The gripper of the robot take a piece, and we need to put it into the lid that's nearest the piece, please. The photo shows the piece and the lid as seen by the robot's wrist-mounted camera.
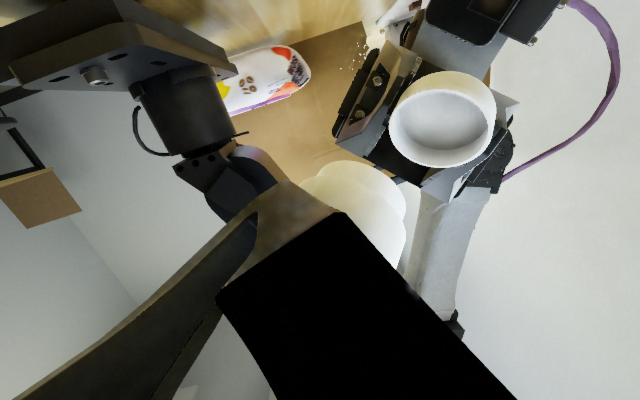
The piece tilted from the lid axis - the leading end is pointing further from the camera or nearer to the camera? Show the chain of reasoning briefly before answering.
If it were straight, the piece would be seen about 56° from end-on
It's seen about 52° from end-on
Its back end leans 56 - 52 = 4° nearer to the camera, so its leading end points further from the camera
Answer: further
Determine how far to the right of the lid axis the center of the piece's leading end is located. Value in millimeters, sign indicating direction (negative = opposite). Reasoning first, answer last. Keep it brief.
Leading end at x=358, y=198, lid at x=435, y=133
Gap along the axis ≈ 35.4 mm
Pushed straight in, it lands at x=393, y=127
Its miss has a component of 41.4 px to the left
Scale that way ≈ 2.83 px/mm
Offset = 41.4 / 2.83 = 14.6 mm
Answer: -14.6
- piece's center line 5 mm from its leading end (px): x=351, y=209
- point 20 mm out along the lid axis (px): x=421, y=173
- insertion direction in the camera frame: [0.44, -0.75, 0.49]
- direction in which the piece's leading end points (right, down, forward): [0.45, -0.70, 0.55]
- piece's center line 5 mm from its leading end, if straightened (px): x=351, y=210
